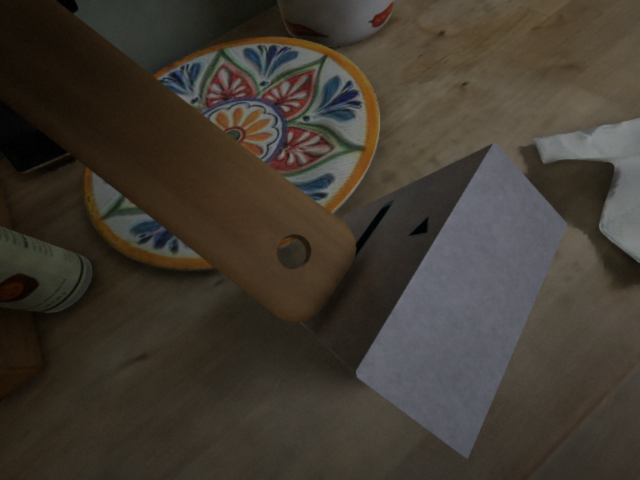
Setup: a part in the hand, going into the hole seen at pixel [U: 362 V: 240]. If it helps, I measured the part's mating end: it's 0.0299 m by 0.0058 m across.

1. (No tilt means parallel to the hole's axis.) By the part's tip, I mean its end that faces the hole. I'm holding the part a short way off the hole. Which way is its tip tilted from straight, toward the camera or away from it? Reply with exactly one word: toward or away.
toward
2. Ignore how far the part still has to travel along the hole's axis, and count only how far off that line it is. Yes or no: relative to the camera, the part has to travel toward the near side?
No
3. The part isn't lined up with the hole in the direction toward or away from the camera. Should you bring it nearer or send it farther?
Farther
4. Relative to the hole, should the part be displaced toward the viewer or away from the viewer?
Away from the viewer
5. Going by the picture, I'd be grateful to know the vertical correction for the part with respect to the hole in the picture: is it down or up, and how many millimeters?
Up, 15.4 mm
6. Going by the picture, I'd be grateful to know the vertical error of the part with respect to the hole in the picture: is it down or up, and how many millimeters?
Down, 15.4 mm
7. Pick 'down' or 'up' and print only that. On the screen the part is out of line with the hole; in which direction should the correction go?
up
